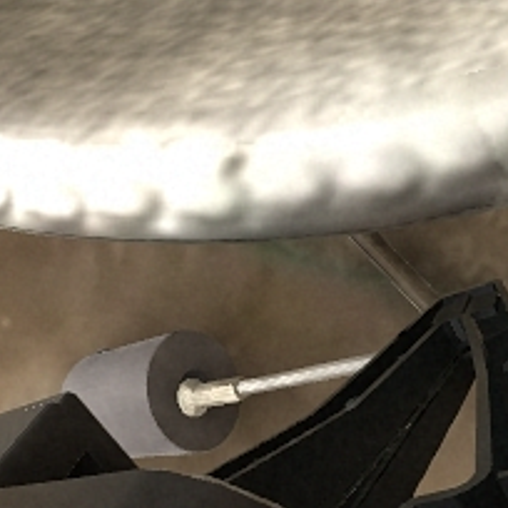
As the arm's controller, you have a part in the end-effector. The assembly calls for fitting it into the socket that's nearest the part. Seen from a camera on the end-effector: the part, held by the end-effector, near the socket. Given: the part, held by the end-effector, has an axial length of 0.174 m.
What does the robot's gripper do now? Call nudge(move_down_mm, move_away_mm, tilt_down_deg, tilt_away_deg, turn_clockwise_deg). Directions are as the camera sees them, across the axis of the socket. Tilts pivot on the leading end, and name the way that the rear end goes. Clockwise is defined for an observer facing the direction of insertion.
nudge(-1.6, 4.4, 1, 0, 0)
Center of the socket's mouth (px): (196, 390)
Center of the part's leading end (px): (188, 398)
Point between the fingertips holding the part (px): (475, 319)
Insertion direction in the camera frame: [-0.65, 0.19, 0.74]
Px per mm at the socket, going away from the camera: 3.1
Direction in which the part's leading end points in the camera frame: [-0.65, 0.20, 0.73]
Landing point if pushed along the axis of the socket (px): (183, 399)
